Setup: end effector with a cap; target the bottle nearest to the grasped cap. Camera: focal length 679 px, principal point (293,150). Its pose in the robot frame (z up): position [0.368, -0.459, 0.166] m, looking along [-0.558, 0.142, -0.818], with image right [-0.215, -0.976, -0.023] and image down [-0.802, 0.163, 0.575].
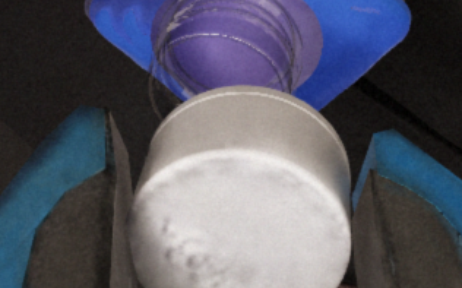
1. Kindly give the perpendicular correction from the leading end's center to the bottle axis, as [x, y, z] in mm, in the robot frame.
[3.4, 8.8, 0.0]
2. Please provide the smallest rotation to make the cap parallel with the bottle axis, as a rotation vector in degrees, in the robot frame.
[-1, -5, 0]
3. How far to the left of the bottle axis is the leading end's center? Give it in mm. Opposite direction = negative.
-9
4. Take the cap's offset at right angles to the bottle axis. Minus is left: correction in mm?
-9 mm
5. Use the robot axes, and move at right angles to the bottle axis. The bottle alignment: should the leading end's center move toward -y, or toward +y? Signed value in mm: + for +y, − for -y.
9
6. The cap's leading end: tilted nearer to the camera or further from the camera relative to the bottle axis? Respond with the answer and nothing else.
Further
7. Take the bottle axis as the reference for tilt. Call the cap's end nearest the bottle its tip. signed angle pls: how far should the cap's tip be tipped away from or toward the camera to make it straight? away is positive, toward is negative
-5.4°
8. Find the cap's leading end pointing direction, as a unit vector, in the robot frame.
[-0.09, 0.02, -1.00]
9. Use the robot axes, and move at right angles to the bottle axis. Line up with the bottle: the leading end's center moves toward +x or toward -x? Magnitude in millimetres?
+x, 3 mm
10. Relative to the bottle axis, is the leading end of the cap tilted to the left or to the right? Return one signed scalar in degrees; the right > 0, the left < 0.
1.1
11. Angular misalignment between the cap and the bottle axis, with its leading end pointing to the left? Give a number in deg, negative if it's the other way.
-1.1
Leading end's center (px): (247,178)
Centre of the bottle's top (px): (217,97)
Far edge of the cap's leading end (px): (232,256)
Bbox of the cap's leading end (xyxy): [146, 84, 349, 258]
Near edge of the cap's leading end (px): (266,86)
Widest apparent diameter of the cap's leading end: 204 px
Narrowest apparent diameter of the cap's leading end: 172 px
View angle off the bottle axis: 31.5 deg
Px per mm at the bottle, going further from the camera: 3.7
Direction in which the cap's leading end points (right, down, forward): [0.02, -0.49, 0.87]
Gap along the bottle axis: 29 mm
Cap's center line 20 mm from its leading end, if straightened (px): (239,247)
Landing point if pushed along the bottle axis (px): (257,102)
